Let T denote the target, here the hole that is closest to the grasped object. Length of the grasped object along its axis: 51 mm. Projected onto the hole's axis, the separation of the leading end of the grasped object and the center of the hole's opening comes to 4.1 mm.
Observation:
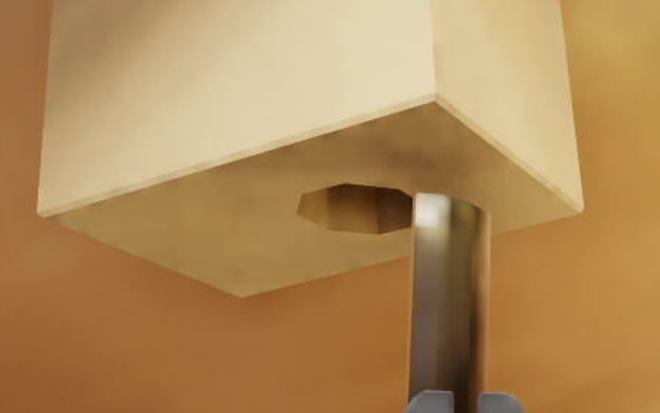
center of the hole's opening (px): (362, 210)
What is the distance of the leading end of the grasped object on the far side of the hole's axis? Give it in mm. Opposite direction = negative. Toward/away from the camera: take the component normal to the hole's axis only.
-11
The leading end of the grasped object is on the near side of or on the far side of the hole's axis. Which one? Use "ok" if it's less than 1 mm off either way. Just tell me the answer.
near side
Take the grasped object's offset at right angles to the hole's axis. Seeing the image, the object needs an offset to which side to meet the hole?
The left
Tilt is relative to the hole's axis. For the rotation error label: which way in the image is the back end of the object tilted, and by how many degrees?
Left, 5°
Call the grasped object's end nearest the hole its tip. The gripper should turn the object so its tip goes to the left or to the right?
So the tip goes to the left.
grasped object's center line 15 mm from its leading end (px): (447, 358)
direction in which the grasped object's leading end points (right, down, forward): [0.02, -0.95, 0.32]
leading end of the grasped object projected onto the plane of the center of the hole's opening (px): (449, 161)
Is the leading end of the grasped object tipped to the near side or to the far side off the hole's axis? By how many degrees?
near side, 7°
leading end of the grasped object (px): (452, 201)
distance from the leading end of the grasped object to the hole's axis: 14 mm
